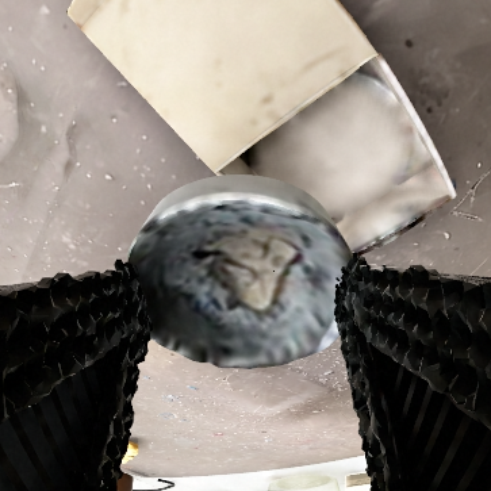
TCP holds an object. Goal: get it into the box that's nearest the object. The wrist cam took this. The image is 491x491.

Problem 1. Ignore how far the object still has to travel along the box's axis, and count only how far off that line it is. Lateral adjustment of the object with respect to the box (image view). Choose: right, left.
Right
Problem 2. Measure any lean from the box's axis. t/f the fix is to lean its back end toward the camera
false
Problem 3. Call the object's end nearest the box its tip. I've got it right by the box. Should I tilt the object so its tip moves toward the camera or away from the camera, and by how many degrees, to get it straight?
Tip toward the camera, 6°
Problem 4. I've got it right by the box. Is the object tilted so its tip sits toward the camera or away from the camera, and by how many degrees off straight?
Tip away from the camera, 6°
